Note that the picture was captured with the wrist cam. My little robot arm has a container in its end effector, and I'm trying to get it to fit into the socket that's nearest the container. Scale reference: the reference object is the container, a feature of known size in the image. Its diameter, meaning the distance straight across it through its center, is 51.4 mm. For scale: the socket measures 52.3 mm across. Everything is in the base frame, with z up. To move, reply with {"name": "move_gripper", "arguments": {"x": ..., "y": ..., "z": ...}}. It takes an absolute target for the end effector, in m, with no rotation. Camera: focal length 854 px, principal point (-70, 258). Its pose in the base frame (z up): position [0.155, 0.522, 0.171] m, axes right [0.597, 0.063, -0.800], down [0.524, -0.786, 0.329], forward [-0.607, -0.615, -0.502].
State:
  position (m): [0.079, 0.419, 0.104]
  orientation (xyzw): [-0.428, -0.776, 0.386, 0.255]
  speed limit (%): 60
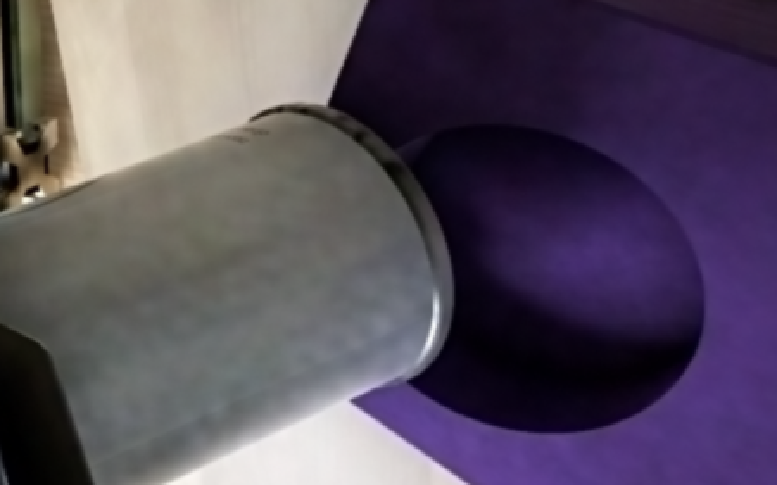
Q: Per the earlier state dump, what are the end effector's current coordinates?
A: [0.079, 0.419, 0.104]
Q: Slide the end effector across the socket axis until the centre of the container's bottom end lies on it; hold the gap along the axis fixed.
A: {"name": "move_gripper", "arguments": {"x": 0.102, "y": 0.422, "z": 0.104}}
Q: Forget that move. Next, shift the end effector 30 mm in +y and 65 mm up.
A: {"name": "move_gripper", "arguments": {"x": 0.079, "y": 0.449, "z": 0.169}}
